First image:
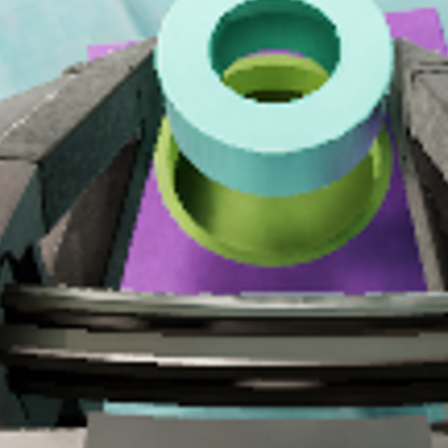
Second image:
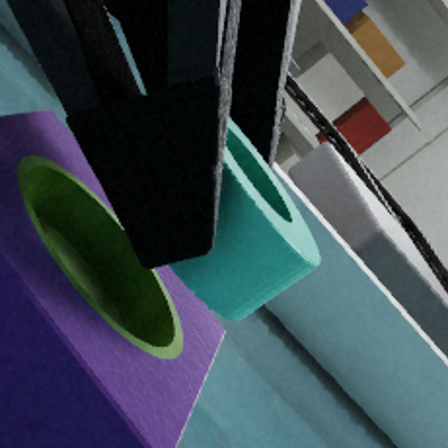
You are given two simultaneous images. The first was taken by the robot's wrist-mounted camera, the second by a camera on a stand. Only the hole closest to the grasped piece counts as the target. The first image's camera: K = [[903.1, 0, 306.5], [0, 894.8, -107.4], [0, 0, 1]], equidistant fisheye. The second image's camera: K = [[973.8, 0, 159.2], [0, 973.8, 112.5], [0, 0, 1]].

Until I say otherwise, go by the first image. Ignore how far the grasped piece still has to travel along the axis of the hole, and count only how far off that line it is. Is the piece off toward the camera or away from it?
away
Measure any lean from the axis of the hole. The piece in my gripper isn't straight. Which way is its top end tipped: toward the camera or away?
Away from the camera.
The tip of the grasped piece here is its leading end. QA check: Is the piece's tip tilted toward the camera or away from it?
The tip is tilted 2° toward the camera.
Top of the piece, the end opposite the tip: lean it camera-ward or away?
Camera-ward
